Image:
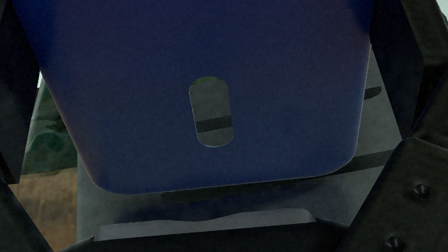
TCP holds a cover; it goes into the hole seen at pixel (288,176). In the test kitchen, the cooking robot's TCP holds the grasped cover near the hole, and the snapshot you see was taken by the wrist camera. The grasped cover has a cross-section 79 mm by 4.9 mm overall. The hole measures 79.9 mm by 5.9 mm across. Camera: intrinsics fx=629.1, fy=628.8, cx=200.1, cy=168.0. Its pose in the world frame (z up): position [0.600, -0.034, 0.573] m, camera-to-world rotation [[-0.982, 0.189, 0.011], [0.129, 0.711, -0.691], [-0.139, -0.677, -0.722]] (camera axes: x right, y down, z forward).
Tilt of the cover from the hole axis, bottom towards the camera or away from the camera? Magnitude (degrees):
8° away

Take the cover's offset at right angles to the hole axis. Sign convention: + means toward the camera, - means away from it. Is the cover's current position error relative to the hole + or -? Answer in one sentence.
The error is +.

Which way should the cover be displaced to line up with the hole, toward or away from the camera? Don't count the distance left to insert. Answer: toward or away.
away

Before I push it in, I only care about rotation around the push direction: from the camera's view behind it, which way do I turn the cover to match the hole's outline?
Counterclockwise

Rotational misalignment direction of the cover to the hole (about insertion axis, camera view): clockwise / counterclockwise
clockwise
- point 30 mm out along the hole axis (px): (284, 103)

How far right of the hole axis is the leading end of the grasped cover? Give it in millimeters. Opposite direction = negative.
-19.8

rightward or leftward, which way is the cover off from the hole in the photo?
leftward

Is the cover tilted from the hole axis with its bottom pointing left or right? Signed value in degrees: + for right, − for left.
-1
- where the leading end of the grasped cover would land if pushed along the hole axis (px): (224, 190)

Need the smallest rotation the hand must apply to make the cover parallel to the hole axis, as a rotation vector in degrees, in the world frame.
[8, 0, 0]
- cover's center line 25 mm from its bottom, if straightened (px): (213, 122)
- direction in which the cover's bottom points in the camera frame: [0.12, 0.57, 0.81]

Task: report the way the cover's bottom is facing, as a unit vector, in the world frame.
[0.00, -0.14, -0.99]
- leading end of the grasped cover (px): (223, 182)
